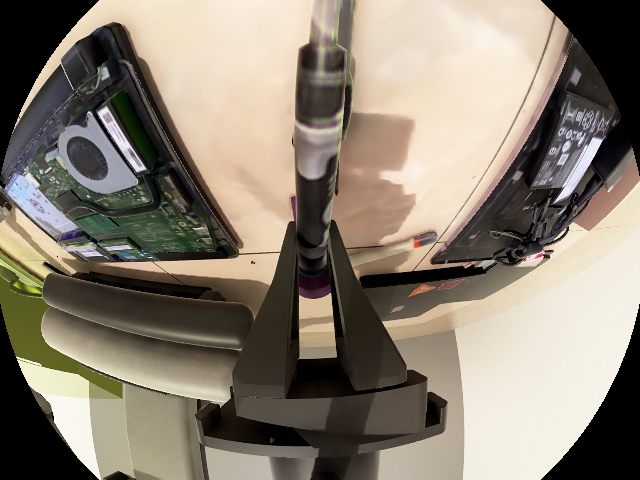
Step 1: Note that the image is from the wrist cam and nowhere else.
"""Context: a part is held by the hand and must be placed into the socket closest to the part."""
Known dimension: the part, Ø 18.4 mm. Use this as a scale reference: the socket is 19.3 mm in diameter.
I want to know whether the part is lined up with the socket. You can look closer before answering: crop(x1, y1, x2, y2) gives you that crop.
crop(250, 200, 370, 320)
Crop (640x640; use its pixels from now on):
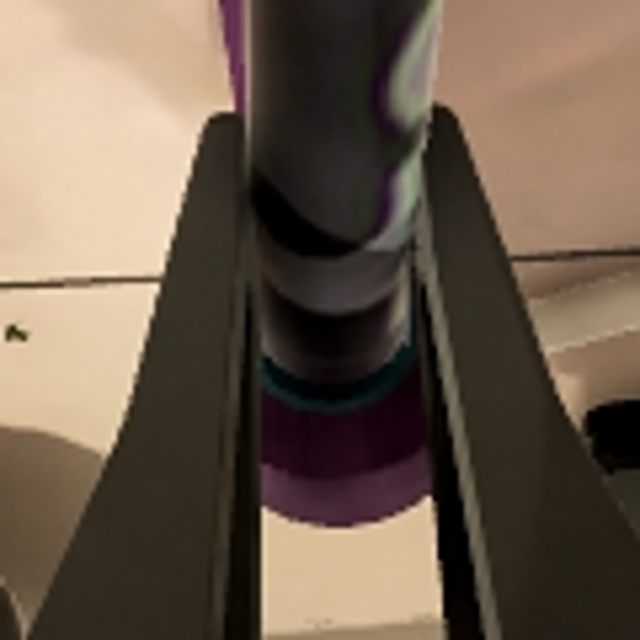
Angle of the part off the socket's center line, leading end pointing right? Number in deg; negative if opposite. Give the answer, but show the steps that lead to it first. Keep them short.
Leading end at (330, 317)
50 mm back along its center line: (340, 58)
If it were straight, that would be at (297, 59)
The difference has a component of 42.6 px right
At about 11.96 px/mm, that's 42.6 / 11.96 = 3.6 mm
Its tail end leans asin(3.6 / 50) = 4° that way, so its leading end points left
So: -4
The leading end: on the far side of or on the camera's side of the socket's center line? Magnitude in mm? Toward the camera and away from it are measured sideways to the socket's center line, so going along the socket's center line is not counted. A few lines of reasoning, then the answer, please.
Leading end at (330, 317), socket at (330, 328)
Gap along the axis ≈ 3.1 mm
Pushed straight in, it lands at (332, 327)
Its miss has a component of 0.2 px away from the camera
Scale that way ≈ 7.44 px/mm
Offset = 0.2 / 7.44 = 0.0 mm
So: 0.0 mm
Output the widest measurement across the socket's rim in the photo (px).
160
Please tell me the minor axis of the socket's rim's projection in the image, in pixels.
143
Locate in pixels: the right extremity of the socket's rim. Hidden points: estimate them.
(410, 317)
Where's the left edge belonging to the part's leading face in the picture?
(253, 324)
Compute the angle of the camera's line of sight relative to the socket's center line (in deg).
25
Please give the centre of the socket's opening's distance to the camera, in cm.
14.6 cm
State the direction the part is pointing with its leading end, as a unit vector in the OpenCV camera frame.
[-0.05, 0.51, 0.86]
